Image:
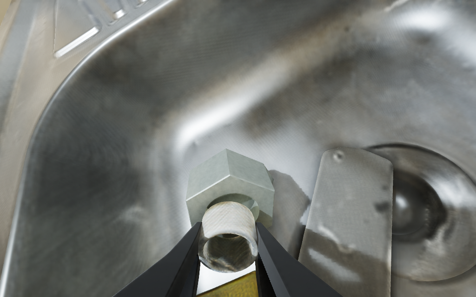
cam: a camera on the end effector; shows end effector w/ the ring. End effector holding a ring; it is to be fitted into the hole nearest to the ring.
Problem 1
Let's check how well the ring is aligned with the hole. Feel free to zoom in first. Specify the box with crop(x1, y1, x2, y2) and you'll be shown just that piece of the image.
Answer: crop(190, 167, 320, 297)
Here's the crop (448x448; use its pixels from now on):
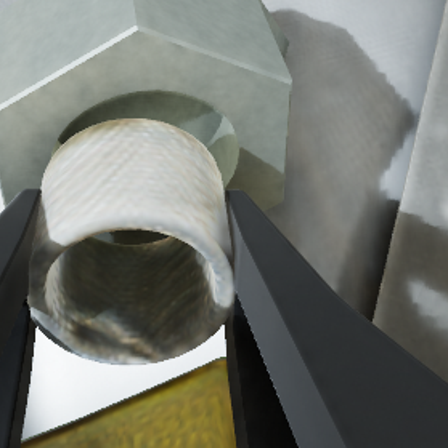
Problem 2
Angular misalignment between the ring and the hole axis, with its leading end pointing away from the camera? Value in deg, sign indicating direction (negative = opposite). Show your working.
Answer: If it were straight, the ring would be seen about 49° from end-on
It's seen about 43° from end-on
Its tail end leans 49 - 43 = 6° towards the camera, so its leading end points away from the camera
So: +6
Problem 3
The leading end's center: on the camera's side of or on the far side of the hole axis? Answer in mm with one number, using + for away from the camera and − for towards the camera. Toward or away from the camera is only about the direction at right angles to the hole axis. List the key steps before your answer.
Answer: Leading end at (132, 189), hole at (145, 163)
Gap along the axis ≈ 5.0 mm
Pushed straight in, it lands at (130, 165)
Its miss has a component of 0.6 px away from the camera
Scale that way ≈ 4.18 px/mm
Offset = 0.6 / 4.18 = 0.1 mm
So: +0.1
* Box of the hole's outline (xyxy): [49, 90, 238, 227]
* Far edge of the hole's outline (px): (152, 226)
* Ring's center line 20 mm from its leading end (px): (130, 295)
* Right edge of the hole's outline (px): (239, 149)
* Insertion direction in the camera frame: [-0.12, -0.48, 0.87]
